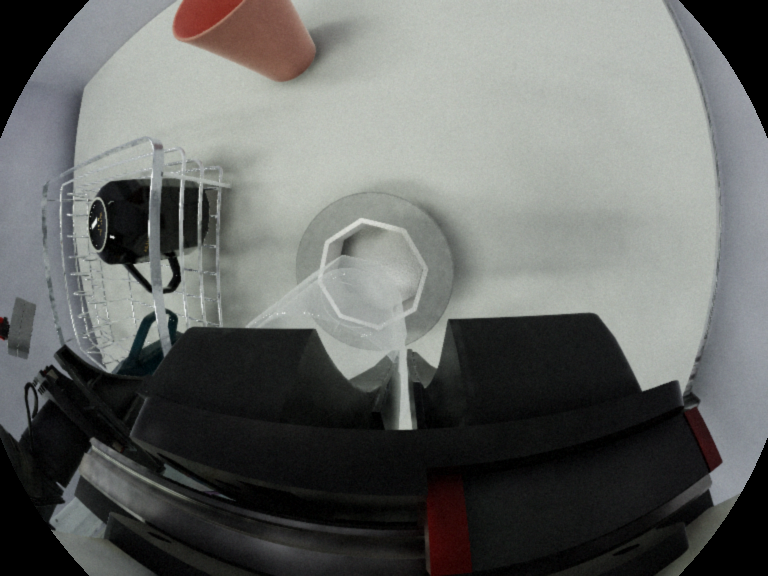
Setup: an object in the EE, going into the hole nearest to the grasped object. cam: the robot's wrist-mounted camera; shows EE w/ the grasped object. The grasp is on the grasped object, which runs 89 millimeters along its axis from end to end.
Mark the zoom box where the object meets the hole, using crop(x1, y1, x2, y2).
crop(210, 160, 470, 420)
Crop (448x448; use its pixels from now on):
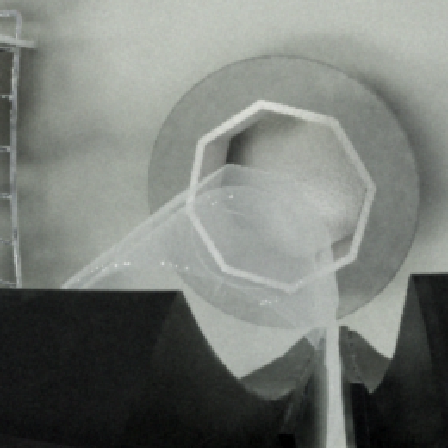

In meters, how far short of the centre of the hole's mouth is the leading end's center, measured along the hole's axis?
Hard to tell from this far: about 0.0010 to 0.0230 m. A closer look would help.

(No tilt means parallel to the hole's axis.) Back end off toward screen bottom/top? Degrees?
Toward screen bottom, 12°

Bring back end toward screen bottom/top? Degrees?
Toward screen top, 12°

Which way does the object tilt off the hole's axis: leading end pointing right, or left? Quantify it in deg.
left, 4°

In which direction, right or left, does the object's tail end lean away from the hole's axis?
right
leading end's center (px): [247, 239]
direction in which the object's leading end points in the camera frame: [0.10, -0.44, 0.89]
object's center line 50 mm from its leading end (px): [218, 312]
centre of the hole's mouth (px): [276, 199]

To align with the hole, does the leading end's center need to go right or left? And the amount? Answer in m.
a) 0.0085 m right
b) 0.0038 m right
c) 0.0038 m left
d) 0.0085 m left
a

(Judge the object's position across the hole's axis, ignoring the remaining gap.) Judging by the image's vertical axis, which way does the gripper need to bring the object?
Up

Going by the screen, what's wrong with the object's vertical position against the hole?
It's low
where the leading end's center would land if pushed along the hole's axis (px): [257, 228]
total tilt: 13°
